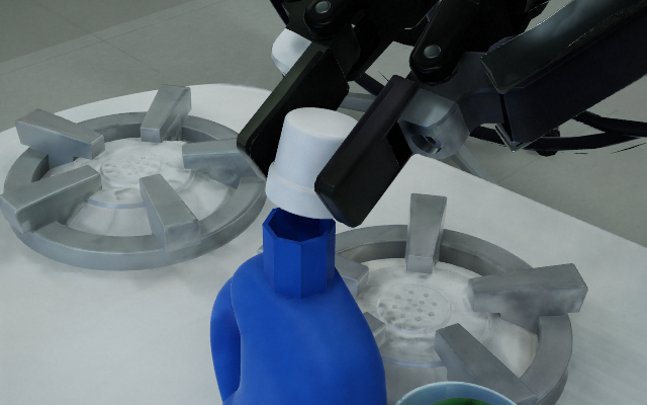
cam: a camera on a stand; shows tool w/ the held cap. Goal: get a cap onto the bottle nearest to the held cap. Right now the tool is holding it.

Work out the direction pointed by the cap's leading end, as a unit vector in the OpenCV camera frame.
[-0.18, 0.89, 0.42]

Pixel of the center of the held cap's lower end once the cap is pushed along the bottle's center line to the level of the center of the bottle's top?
(310, 215)

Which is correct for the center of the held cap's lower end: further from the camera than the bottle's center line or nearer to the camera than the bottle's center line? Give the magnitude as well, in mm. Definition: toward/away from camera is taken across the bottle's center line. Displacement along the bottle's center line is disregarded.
Further, 4 mm

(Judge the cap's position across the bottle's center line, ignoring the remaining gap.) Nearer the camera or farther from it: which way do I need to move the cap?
Nearer the camera.

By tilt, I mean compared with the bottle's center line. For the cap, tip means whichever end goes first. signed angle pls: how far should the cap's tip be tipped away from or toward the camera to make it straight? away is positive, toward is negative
+9°

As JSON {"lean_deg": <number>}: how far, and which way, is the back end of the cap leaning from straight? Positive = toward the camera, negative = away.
{"lean_deg": -9}

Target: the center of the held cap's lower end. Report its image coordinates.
(310, 198)

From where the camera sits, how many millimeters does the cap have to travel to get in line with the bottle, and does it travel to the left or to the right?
3 mm, to the left

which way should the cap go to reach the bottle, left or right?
left

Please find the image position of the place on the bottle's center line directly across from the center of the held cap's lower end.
(299, 205)

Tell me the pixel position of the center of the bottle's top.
(299, 223)

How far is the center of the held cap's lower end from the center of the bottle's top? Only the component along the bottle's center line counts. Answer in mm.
6 mm

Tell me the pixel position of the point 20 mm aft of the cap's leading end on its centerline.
(323, 131)

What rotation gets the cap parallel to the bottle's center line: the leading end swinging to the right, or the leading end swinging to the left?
Right

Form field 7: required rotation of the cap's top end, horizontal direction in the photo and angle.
Left, 10°
